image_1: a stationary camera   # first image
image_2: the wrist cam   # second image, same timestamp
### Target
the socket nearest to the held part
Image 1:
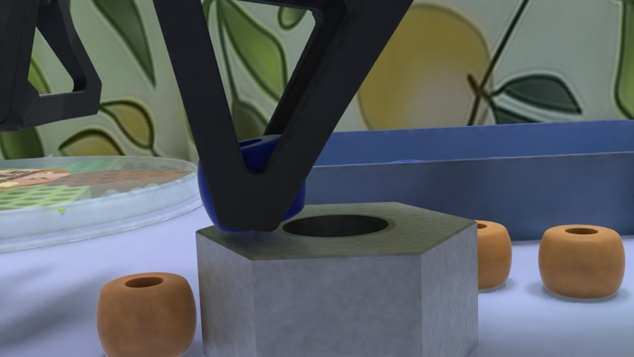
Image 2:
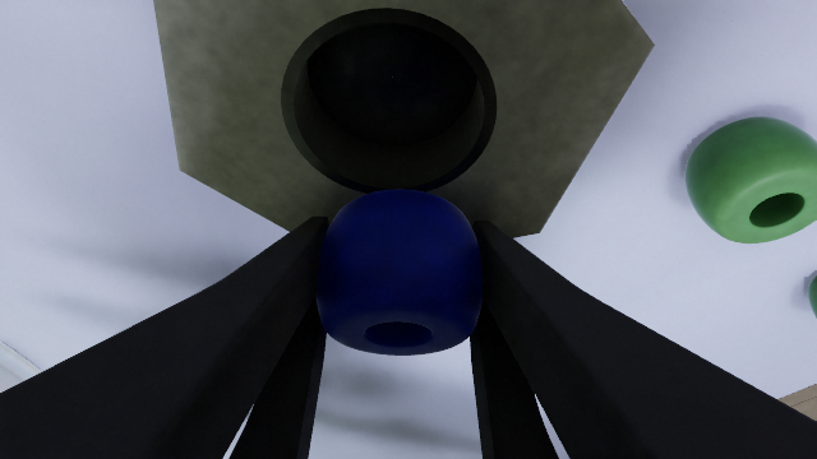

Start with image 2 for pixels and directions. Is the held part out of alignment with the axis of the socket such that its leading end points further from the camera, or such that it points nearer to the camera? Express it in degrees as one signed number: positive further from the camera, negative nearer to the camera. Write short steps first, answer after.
If it were straight, the held part would be seen about 46° from end-on
It's seen about 57° from end-on
Its tail end leans 57 - 46 = 11° further from the camera, so its leading end points nearer to the camera
Final answer: -11
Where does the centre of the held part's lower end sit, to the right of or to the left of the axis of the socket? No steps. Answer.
right
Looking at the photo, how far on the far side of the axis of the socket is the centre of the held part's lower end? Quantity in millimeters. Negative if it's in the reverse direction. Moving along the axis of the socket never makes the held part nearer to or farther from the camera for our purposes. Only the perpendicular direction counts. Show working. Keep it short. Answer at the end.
Image 2: leading end at (401, 225), socket at (389, 117)
Image 1: leading end at (261, 219), socket at (335, 225)
Let g be the gap along the axis, d the offset away from image 2's camera, and s the offset to the right in image 2
s ≈ 3.2 mm
In image 2 it looks 19.1 mm out along the axis: 0.55 g + 0.84 d - 0.03 s = 19.1
In image 1 it looks 2.2 mm out along the axis: 0.98 g - 0.03 d - 0.2 s = 2.2
Solving: g = 3.5 mm, d = 20.5 mm
Final answer: 20.5
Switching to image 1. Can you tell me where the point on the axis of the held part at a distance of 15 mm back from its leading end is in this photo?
(248, 166)
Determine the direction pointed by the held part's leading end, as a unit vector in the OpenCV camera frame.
[0.23, 0.96, 0.18]
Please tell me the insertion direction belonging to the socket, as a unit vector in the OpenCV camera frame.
[0.04, 0.99, 0.14]
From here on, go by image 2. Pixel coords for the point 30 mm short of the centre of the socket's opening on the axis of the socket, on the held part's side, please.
(376, 262)
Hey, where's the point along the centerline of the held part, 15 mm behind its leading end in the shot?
(399, 299)
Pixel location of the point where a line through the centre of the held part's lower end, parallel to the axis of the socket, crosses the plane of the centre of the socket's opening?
(401, 211)
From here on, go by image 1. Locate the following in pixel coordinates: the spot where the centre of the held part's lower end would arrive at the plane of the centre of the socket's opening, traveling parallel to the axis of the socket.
(262, 232)
